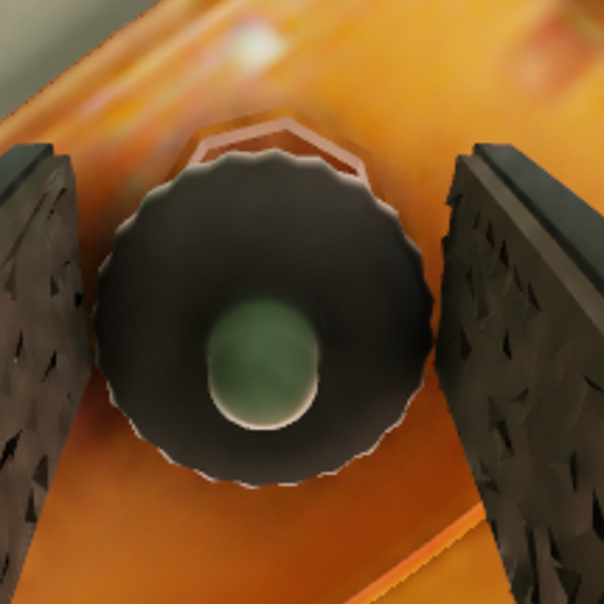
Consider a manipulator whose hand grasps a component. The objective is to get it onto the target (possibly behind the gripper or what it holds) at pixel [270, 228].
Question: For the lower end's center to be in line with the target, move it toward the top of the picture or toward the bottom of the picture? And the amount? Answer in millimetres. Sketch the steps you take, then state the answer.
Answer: Lower end at [263, 310], target at [270, 228]
Gap along the axis ≈ 7.0 mm
Pushed straight on, it lands at [264, 310]
Its miss has a component of 82.4 px toward the bottom of the picture
Scale that way ≈ 8.38 px/mm
Offset = 82.4 / 8.38 = 9.8 mm
=> 9.8 mm up

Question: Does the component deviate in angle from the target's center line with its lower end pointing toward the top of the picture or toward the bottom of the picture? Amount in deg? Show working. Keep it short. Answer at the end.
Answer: Lower end at [263, 310]
20 mm back along its center line: [263, 371]
If it were straight, that would be at [258, 309]
The difference has a component of 62.4 px toward the bottom of the picture
At about 11.67 px/mm, that's 62.4 / 11.67 = 5.3 mm
Its top leans asin(5.3 / 20) = 15° that way, so its lower end points toward the top of the picture
=> 15 degrees up
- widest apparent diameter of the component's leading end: 322 px
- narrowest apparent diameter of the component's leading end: 309 px
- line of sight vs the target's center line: 6 degrees
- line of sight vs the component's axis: 15 degrees
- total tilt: 16 degrees
